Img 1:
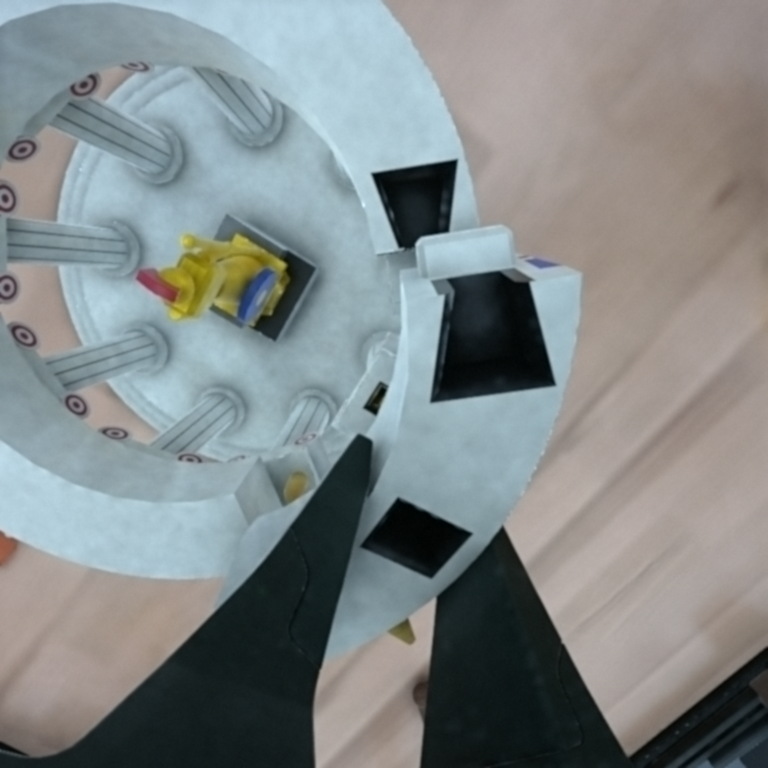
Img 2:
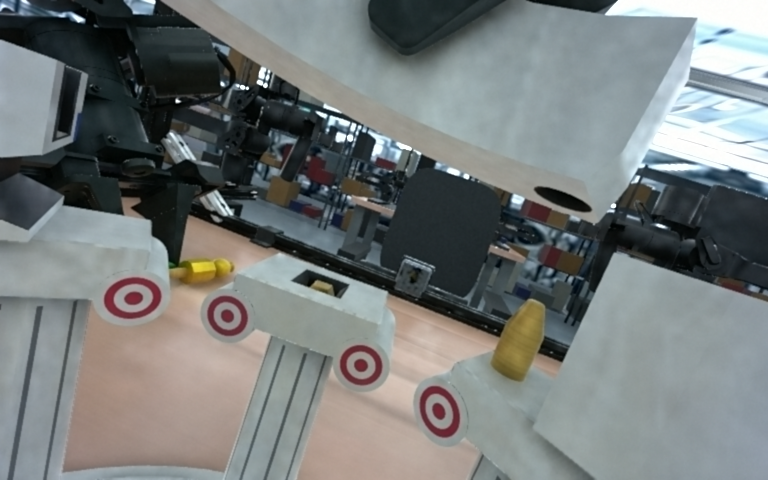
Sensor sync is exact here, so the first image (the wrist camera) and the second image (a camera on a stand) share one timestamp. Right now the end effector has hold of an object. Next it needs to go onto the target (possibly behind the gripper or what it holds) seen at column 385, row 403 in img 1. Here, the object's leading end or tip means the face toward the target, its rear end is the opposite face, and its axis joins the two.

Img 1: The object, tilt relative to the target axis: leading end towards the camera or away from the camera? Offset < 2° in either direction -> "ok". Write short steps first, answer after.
If it were straight, the object would be seen about 23° from end-on
It's seen about 32° from end-on
Its rear end leans 32 - 23 = 9° away from the camera, so its leading end points towards the camera
Final answer: Towards

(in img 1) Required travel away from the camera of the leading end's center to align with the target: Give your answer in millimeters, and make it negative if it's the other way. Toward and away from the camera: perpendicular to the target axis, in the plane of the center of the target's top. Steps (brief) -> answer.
Img 1: leading end at (385, 442), target at (385, 403)
Img 2: leading end at (369, 106), target at (322, 282)
Let g be the gap along the axis, d the offset away from img 1's camera, and s the offset to the right in img 1
s ≈ 0.0 mm
In img 1 it looks 10.4 mm out along the axis: 0.3 g + 0.95 d = 10.4
In img 2 it looks 38.7 mm out along the axis: 0.94 g + 0.12 d + 0.31 s = 38.7
Solving: g = 41.4 mm, d = -2.1 mm
Final answer: 2.1

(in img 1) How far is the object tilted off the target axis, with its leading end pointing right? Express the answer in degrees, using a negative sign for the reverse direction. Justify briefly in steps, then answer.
Leading end at (385, 442)
20 mm back along its center line: (385, 492)
If it were straight, that would be at (385, 478)
The difference has a component of 0.7 px right
At about 4.61 px/mm, that's 0.7 / 4.61 = 0.2 mm
Its rear end leans asin(0.2 / 20) = 1° that way, so its leading end points left
Final answer: -1

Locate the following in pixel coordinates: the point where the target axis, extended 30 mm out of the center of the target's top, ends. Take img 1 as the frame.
(385, 434)

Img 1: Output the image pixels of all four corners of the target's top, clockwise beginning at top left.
(381, 347), (437, 381), (388, 454), (334, 424)

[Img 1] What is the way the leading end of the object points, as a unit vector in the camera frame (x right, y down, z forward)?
[0.00, -0.42, 0.91]

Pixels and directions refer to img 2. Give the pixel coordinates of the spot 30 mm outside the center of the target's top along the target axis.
(361, 160)

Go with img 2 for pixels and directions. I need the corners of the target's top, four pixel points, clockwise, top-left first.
(233, 270), (277, 251), (389, 291), (382, 324)

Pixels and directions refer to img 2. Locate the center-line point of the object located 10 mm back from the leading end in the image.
(390, 63)

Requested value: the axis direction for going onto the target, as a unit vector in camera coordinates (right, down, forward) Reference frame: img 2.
[-0.32, 0.93, 0.16]

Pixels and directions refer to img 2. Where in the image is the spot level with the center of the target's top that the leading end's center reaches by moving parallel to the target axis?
(314, 281)

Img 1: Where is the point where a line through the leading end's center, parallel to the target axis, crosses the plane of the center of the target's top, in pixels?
(385, 397)

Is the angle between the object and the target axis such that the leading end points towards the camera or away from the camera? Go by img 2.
Towards

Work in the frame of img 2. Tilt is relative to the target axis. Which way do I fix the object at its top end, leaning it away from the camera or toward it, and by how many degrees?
Toward the camera, 4°

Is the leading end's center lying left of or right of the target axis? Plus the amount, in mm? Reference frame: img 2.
1.9 mm left

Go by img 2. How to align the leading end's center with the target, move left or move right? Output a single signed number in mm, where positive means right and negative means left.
1.9
